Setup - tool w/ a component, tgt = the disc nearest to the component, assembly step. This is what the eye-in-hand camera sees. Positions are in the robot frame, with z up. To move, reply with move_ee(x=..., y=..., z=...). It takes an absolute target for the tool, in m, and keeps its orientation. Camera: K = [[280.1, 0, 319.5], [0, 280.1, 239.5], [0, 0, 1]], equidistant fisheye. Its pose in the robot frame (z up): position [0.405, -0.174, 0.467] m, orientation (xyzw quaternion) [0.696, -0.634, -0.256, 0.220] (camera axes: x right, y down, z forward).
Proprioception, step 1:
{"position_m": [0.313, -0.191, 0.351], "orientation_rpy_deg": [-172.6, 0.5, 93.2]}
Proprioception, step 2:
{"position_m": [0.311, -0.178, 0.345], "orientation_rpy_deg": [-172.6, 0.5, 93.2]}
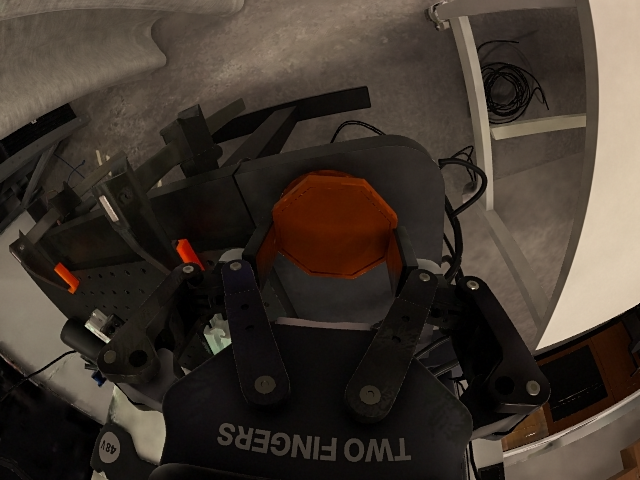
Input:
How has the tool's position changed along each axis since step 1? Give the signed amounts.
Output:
[-0.002, 0.013, -0.006]
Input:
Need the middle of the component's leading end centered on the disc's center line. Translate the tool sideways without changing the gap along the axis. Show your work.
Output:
Now at [0.311, -0.178, 0.345]
Move by [-0.012, 0.004, 0.000]
x: 0.311 - 0.012 = 0.299
y: -0.178 + 0.004 = -0.174
z: 0.345 + 0.000 = 0.345
=> move_ee(x=0.299, y=-0.174, z=0.345)
